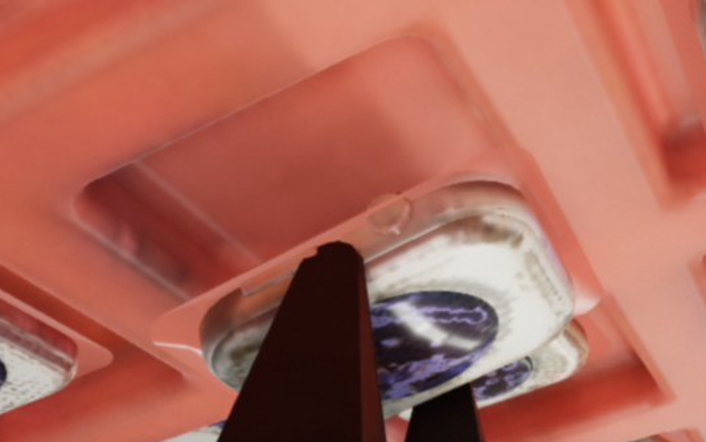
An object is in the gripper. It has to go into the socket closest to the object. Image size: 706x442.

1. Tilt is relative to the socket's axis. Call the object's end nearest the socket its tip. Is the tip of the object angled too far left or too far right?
Too far left
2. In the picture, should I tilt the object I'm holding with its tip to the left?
No
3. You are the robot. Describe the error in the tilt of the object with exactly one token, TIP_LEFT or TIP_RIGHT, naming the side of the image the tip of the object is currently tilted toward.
TIP_LEFT
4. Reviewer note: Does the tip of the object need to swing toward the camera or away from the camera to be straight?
The tip needs to swing 2° toward the camera.
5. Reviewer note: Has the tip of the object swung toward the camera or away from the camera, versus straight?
The tip has swung 2° away from the camera.
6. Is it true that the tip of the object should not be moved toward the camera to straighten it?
No
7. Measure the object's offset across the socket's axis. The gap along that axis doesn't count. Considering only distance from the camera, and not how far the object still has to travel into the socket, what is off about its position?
It is too close to the camera
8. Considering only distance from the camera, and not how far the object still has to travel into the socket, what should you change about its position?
Move it farther from the camera
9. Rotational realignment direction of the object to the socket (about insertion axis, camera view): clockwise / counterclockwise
counterclockwise
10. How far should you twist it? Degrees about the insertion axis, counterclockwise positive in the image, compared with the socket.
+3
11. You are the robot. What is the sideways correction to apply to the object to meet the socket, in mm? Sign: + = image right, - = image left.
-5.9 mm
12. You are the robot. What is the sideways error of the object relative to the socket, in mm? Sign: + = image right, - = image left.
+5.9 mm
